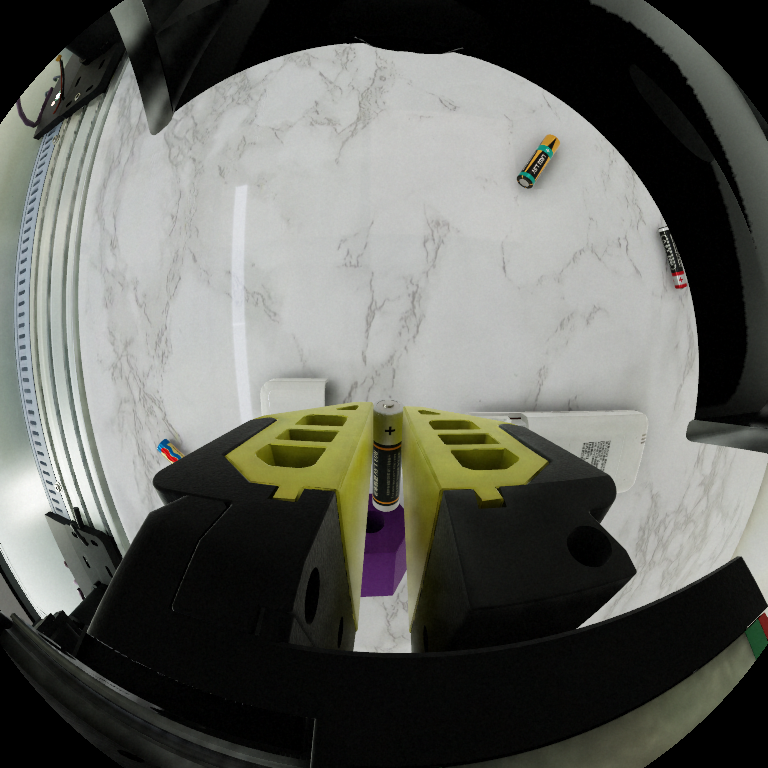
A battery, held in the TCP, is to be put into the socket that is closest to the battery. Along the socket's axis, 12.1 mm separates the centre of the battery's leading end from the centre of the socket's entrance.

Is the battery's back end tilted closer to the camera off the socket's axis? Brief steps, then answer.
If it were straight, the battery would be seen about 37° from end-on
It's seen about 42° from end-on
Its back end leans 42 - 37 = 5° farther from the camera, so its leading end points closer to the camera
So: No

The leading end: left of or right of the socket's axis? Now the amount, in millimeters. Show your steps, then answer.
Leading end at x=385, y=503, socket at x=370, y=521
Gap along the axis ≈ 12.1 mm
Pushed straight in, it lands at x=385, y=520
Its miss has a component of 14.8 px right
Scale that way ≈ 2.44 px/mm
Offset = 14.8 / 2.44 = 6.1 mm
So: 6.1 mm right

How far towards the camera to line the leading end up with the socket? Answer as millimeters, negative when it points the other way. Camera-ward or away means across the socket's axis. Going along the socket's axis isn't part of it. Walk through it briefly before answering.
Leading end at x=385, y=503, socket at x=370, y=521
Gap along the axis ≈ 12.1 mm
Pushed straight in, it lands at x=385, y=520
Its miss has a component of 1.2 px farther from the camera
Scale that way ≈ 1.96 px/mm
Offset = 1.2 / 1.96 = 0.6 mm
So: 0.6
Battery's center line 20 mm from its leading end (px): x=386, y=464
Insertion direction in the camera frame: [0.00, 0.85, 0.52]
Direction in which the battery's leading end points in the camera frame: [-0.02, 0.90, 0.44]
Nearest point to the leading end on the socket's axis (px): x=370, y=504
